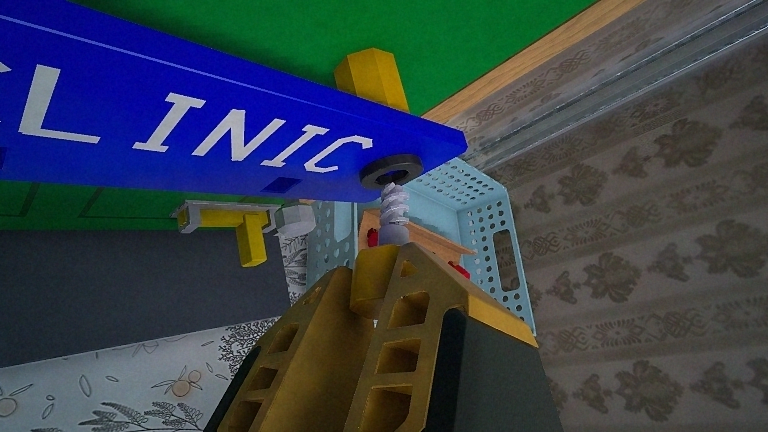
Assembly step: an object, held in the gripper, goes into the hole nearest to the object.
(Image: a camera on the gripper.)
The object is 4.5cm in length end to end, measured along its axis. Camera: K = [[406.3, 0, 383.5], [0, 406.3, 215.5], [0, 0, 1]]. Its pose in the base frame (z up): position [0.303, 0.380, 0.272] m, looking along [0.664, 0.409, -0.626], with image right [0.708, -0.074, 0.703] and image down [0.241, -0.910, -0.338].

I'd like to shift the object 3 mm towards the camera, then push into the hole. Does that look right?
No. That move goes the wrong way. Swing the object's back end 14° right and 17° away from the camera, pivoting on its leading end. Shift the object 3 mm away from the camera. Then slide it straight in.

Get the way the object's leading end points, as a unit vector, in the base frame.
[0.15, 0.99, 0.01]

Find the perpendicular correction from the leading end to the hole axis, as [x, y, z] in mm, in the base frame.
[2.3, 0.5, -1.8]

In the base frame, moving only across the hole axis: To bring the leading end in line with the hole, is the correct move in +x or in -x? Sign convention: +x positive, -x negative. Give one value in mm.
+2

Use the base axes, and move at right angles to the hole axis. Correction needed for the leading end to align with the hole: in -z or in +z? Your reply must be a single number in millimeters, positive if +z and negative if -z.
-2

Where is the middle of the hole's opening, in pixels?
(392, 177)

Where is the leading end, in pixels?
(395, 188)

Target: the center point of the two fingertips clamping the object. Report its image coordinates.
(383, 260)

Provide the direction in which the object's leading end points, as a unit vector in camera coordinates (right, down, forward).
[0.04, -0.87, 0.50]

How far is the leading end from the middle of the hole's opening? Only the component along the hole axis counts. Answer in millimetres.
5 mm

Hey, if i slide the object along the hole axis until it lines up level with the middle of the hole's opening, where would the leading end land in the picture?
(391, 174)

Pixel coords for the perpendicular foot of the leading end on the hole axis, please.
(395, 191)

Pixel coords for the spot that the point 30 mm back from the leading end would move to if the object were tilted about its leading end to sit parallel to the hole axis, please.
(416, 269)
